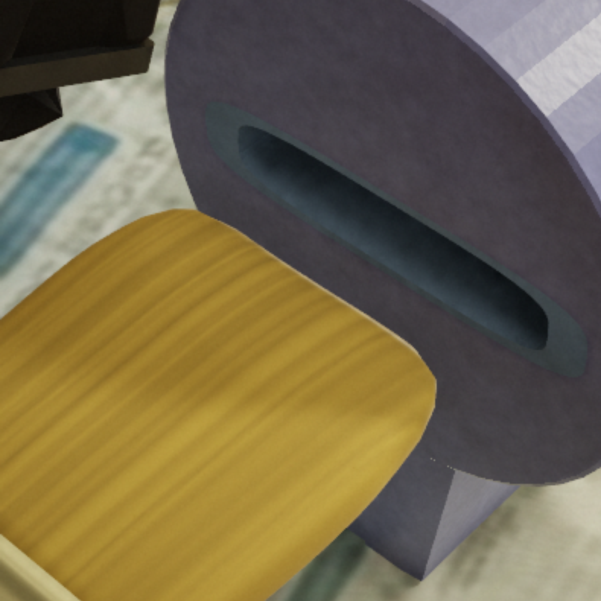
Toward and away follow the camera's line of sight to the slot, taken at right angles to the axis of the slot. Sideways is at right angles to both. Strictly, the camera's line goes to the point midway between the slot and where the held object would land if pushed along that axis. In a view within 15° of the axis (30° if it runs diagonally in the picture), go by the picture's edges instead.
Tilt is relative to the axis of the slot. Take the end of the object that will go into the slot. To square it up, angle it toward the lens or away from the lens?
Away from the lens
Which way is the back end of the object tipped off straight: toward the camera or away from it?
The back end is tipped away from the camera.
